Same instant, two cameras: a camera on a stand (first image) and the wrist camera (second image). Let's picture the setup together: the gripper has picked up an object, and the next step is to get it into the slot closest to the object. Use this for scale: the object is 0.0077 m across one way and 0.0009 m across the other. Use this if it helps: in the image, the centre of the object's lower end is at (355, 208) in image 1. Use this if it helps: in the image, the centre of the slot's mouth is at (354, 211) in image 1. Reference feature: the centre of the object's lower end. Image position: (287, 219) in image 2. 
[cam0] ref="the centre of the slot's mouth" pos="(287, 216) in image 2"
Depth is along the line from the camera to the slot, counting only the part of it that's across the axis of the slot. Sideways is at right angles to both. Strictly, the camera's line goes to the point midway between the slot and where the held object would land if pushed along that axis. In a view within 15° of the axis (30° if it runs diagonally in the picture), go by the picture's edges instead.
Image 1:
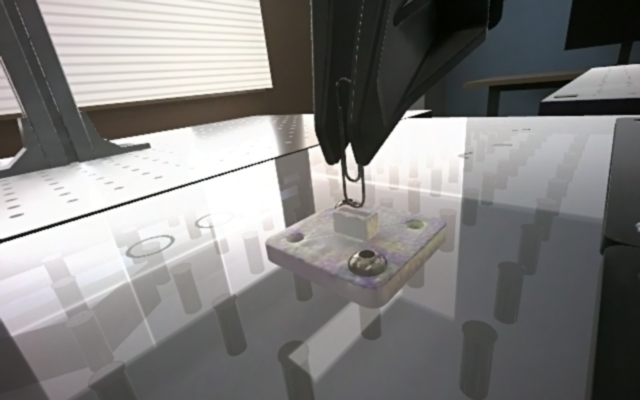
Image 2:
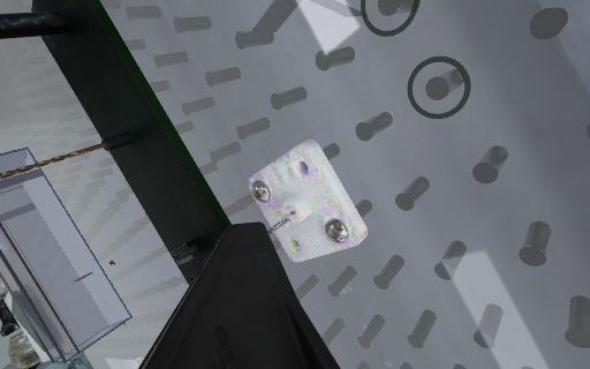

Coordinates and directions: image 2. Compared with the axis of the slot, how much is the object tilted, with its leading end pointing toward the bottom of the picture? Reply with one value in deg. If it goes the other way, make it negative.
0

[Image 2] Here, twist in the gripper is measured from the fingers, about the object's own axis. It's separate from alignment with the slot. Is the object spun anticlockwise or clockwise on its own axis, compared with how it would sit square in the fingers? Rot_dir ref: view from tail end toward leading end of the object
clockwise

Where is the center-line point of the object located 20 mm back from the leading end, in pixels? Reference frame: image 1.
(349, 138)

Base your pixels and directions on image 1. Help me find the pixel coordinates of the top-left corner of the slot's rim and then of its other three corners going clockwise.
(338, 209), (343, 207), (370, 213), (366, 216)

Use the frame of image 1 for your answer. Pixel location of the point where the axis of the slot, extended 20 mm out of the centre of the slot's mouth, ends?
(349, 141)

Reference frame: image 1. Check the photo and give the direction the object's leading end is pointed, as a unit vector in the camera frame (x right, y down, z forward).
[0.11, 0.93, 0.35]

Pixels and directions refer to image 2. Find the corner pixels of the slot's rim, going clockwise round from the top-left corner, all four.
(278, 217), (294, 210), (297, 215), (281, 223)

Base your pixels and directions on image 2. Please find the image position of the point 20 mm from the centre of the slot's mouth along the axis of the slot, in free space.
(248, 244)

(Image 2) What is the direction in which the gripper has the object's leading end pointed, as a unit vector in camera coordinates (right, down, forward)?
[0.61, -0.37, 0.70]

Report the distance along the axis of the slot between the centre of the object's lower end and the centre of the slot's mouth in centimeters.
0.09 cm

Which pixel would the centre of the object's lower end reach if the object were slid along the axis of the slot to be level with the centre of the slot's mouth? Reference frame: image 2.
(288, 218)

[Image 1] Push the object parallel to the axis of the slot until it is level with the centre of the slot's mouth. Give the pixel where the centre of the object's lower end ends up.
(355, 210)
